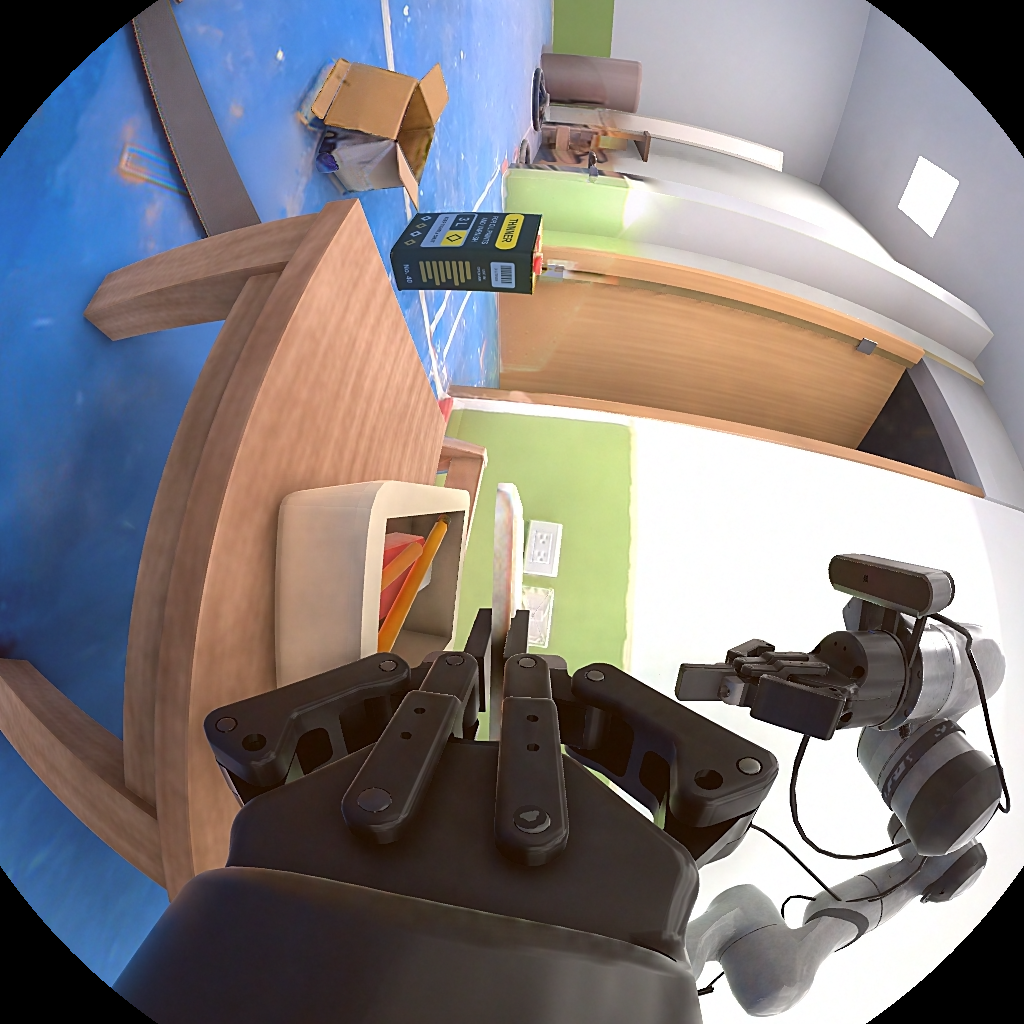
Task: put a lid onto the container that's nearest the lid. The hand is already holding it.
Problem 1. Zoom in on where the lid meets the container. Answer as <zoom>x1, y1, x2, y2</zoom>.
<zoom>90, 430, 610, 950</zoom>
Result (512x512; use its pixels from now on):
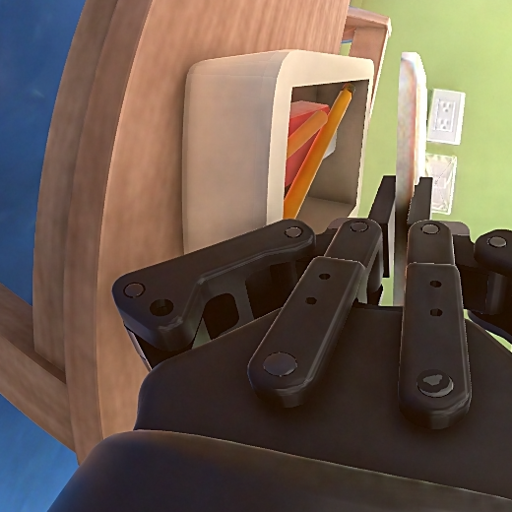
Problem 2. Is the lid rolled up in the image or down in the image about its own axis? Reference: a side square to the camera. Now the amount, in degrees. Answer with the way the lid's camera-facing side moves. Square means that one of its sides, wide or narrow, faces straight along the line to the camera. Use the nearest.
11° down
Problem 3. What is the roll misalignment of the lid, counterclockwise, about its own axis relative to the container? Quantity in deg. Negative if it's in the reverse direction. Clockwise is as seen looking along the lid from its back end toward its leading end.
-4
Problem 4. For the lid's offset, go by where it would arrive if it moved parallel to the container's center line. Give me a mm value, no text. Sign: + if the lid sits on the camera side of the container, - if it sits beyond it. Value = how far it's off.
-19.5
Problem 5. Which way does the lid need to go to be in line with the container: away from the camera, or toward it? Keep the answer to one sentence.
It needs to go toward the camera.
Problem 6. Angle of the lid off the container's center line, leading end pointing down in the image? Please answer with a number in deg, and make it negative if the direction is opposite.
6
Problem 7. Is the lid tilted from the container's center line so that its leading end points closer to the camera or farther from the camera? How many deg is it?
1° closer
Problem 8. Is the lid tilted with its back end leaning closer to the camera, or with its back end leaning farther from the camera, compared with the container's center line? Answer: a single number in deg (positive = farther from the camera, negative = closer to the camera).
1
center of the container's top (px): (334, 167)
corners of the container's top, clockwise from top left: (278, 45), (375, 59), (359, 215), (267, 358)
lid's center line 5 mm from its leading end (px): (418, 176)
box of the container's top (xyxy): [267, 45, 375, 358]
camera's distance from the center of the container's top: 21.7 cm
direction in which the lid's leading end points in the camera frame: [-1.00, -0.03, 0.04]
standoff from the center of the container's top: 36.9 mm
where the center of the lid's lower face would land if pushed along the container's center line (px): (343, 166)
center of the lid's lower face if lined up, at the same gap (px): (406, 178)
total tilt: 6°
